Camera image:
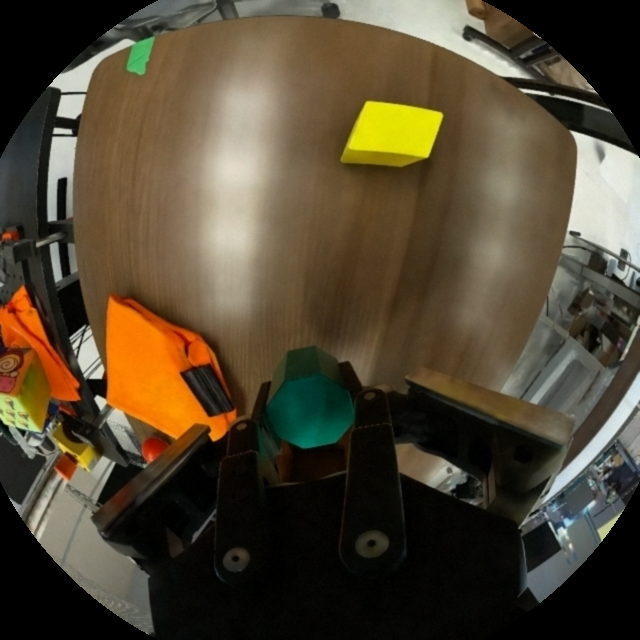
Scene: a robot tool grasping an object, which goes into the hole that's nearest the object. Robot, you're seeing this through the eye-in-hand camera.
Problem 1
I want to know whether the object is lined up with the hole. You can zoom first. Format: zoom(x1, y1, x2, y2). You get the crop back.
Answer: zoom(210, 340, 420, 550)
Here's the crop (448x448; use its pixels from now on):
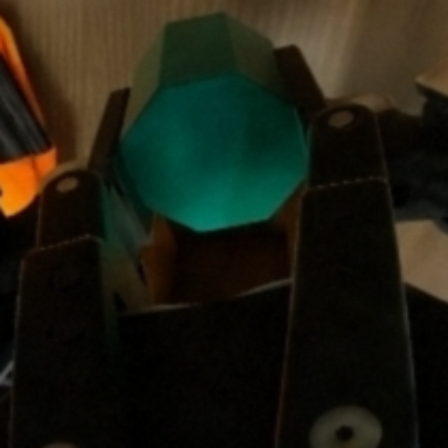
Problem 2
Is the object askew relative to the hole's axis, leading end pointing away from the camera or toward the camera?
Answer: Toward
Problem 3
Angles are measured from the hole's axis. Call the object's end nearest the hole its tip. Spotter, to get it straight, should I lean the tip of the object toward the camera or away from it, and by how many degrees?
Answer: Away from the camera, 14°
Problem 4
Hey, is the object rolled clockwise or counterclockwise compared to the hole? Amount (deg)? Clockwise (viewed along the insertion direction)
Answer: 8° counterclockwise
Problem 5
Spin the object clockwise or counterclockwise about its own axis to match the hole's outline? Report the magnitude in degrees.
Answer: 8° clockwise
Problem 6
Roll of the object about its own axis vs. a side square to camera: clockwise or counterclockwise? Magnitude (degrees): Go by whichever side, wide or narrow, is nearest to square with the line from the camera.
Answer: 4° clockwise
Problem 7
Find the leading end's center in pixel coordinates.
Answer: (227, 176)
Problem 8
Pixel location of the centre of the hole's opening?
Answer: (220, 261)
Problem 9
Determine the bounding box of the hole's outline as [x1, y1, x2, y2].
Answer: [147, 199, 294, 327]
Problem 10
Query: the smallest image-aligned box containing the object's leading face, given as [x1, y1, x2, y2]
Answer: [190, 130, 275, 234]
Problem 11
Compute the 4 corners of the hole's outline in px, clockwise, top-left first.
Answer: (160, 210), (284, 199), (294, 319), (147, 327)
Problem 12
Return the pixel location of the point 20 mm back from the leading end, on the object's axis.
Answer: (211, 110)
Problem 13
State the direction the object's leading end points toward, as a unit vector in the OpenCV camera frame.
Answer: [0.19, 0.96, 0.22]
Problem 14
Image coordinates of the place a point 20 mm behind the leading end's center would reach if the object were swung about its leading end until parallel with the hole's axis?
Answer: (212, 122)
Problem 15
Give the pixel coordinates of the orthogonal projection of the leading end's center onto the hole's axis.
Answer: (190, 186)
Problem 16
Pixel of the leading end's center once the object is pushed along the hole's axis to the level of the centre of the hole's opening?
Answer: (250, 253)
